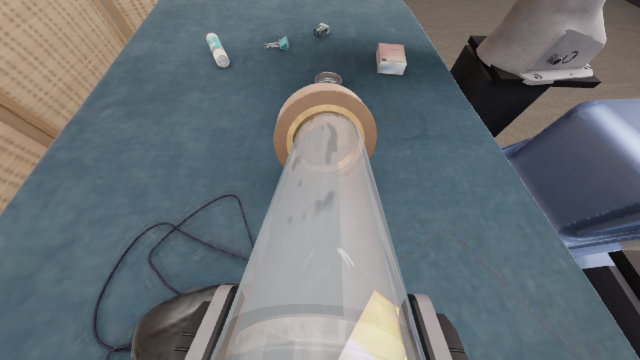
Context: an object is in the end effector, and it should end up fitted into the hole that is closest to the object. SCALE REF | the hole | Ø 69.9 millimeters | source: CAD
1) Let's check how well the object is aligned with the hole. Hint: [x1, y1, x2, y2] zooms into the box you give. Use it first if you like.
[200, 20, 540, 360]
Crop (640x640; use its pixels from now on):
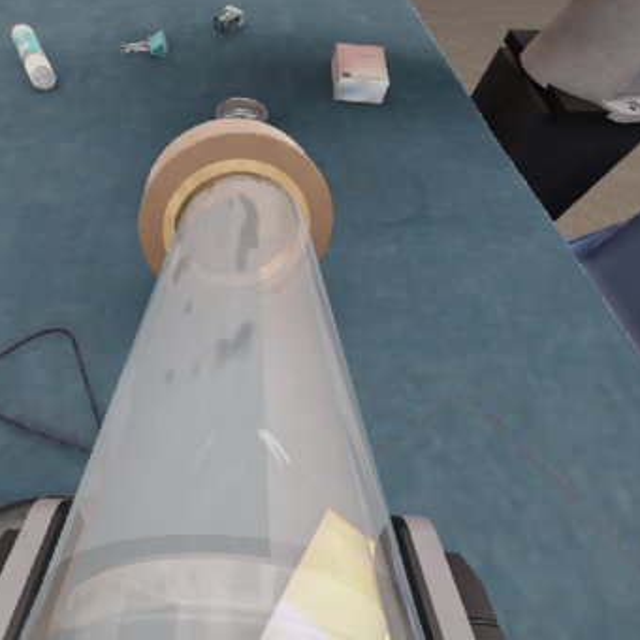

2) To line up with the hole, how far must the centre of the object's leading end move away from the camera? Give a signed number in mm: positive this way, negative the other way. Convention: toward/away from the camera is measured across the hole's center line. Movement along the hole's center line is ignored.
4

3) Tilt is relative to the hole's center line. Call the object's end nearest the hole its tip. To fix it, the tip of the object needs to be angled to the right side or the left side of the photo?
It needs to be angled to the left side.

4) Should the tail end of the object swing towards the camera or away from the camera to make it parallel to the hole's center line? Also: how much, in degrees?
2° away

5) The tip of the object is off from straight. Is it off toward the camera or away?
away
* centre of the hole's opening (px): (236, 234)
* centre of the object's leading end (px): (242, 237)
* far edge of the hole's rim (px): (248, 284)
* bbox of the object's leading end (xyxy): [179, 174, 306, 290]
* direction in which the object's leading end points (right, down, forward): [0.05, -0.57, 0.82]
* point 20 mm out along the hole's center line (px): (240, 251)
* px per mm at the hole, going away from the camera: 1.6
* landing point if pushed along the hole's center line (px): (239, 227)
